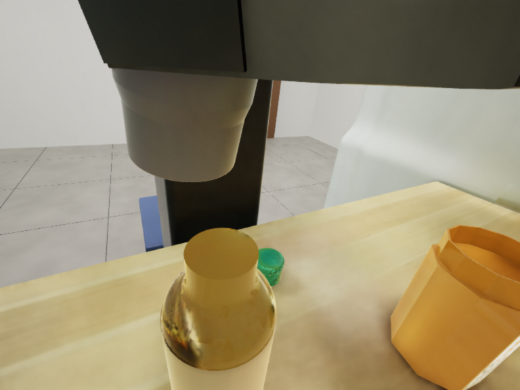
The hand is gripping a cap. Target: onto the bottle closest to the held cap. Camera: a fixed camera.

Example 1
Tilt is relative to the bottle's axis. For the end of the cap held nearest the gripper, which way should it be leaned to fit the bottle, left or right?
left
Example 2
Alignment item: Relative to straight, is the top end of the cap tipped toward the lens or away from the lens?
The top end is tipped 10° toward the lens.
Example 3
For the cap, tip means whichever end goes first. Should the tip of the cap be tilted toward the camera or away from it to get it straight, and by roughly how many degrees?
Toward the camera, 10°
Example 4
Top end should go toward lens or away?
away
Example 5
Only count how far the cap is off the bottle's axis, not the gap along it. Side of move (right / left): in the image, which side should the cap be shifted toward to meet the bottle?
Right
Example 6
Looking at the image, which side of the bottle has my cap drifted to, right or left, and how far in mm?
Left, 10.1 mm
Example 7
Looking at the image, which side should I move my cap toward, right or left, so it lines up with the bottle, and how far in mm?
Right, 10.1 mm
